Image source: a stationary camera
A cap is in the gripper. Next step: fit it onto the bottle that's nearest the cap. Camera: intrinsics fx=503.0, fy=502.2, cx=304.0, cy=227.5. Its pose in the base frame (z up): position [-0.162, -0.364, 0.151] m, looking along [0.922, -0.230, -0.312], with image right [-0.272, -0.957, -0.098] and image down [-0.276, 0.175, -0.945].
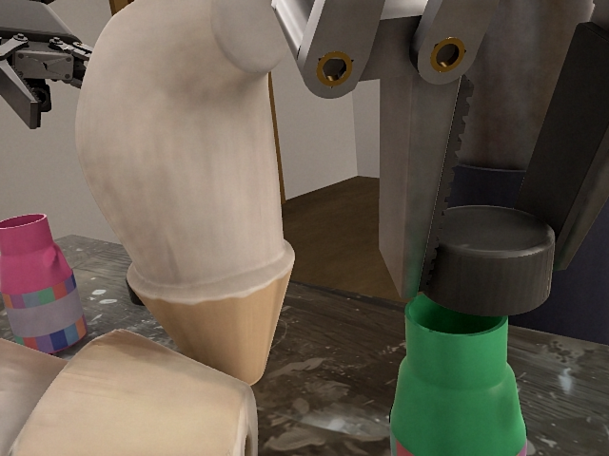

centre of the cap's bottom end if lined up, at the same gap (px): [454, 289]
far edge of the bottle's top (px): [456, 289]
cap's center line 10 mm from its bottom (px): [482, 251]
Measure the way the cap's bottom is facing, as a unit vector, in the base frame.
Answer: [0.08, 0.00, -1.00]
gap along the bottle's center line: 6.6 mm
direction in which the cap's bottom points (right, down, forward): [0.08, 0.92, 0.38]
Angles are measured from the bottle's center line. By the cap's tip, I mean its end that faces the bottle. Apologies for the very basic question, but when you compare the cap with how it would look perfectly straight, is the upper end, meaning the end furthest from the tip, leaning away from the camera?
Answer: No
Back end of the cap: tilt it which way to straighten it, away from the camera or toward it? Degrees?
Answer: Away from the camera, 4°
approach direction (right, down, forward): [0.10, 0.95, 0.31]
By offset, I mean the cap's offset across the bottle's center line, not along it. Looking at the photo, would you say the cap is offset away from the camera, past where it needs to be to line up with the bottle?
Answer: Yes
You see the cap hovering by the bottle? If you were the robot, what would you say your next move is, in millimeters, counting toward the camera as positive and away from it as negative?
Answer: +5.2 mm
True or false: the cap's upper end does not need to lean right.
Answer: true
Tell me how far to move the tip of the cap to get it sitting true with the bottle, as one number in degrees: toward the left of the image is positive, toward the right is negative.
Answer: -2°
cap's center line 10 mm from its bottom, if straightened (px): [481, 250]
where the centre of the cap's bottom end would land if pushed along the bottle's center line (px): [480, 303]
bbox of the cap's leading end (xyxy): [417, 255, 549, 317]
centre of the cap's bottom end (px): [480, 282]
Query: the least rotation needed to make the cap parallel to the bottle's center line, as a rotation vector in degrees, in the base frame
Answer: [0, 4, 0]
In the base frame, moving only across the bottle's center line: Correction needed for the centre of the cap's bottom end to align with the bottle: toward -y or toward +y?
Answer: +y
